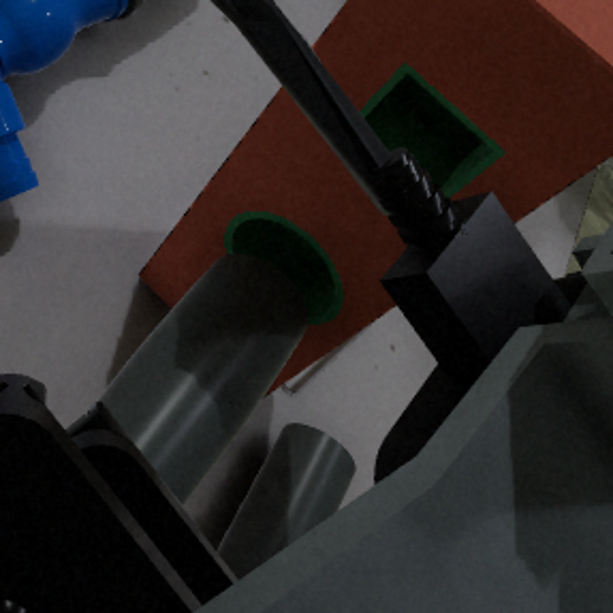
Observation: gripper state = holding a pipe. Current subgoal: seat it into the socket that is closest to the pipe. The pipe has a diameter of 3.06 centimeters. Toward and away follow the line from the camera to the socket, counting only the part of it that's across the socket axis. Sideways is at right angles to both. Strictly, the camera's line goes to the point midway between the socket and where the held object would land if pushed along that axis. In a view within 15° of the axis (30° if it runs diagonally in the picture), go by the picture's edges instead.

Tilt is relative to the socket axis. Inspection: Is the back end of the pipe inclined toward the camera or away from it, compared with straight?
The back end is inclined 6° toward the camera.

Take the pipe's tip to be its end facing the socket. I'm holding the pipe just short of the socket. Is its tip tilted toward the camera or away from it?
Away from the camera.

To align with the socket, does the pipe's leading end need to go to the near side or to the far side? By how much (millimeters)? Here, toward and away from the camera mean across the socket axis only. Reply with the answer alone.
6 mm to the near side

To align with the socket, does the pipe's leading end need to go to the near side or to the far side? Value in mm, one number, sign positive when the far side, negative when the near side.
-6

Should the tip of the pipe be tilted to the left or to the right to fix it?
The tip should be tilted to the right.

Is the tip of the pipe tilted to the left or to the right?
The tip is tilted to the left.

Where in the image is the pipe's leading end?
[257, 299]

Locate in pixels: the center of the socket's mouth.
[281, 268]

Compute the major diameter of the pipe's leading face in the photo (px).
114

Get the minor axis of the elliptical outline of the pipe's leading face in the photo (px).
72

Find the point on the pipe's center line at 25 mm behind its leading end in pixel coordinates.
[209, 362]

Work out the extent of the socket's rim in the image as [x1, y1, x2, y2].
[232, 218, 334, 317]

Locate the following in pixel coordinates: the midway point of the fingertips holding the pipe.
[58, 537]

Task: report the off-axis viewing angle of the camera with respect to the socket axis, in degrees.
54

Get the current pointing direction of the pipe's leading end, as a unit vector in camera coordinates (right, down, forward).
[0.52, -0.46, 0.72]

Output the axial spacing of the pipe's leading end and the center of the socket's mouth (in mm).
8

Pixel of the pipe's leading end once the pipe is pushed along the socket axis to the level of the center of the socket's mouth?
[274, 279]

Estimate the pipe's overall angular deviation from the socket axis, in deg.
6
